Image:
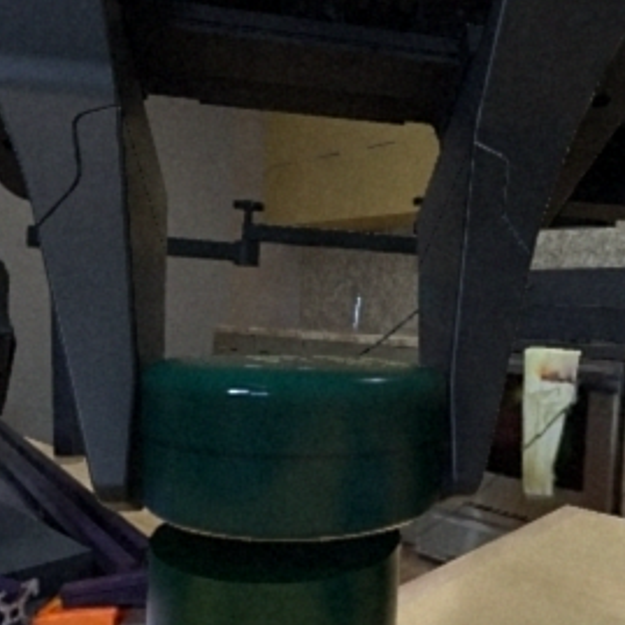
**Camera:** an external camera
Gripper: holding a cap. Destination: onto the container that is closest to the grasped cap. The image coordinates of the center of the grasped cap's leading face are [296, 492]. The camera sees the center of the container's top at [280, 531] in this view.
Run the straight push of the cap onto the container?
No. Move the cap 1.9 mm to the left and 6.1 mm nearer to the camera. Then guide it straight on.
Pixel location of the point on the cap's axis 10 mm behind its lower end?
[298, 420]
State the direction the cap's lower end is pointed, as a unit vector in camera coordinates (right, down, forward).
[-0.04, 1.00, 0.05]
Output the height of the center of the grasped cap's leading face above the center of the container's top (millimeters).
3.3
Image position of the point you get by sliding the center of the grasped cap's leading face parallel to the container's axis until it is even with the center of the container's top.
[295, 515]
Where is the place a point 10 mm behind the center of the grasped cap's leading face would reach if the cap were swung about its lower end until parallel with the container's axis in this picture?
[299, 420]
